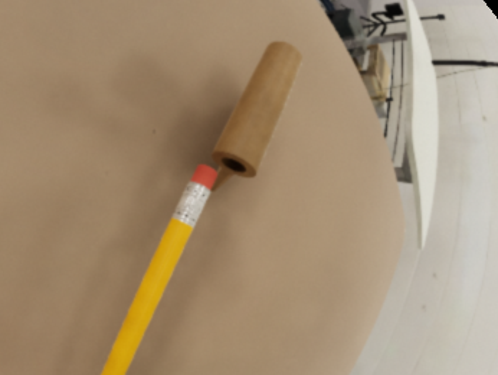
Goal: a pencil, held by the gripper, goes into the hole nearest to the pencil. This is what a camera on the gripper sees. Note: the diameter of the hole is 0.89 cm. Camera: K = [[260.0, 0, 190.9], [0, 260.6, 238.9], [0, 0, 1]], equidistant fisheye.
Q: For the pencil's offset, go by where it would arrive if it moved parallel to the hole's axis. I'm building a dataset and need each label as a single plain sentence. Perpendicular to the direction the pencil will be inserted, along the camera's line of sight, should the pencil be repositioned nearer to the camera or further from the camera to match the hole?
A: It should be repositioned further from the camera.
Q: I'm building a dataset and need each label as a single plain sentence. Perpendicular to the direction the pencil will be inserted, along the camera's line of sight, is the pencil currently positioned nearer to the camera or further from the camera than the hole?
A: It is positioned nearer to the camera.
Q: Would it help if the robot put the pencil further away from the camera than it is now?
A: Yes
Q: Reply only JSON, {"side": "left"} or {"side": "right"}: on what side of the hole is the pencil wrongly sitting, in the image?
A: {"side": "left"}
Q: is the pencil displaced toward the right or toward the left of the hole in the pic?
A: toward the left
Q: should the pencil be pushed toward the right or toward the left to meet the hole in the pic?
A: toward the right
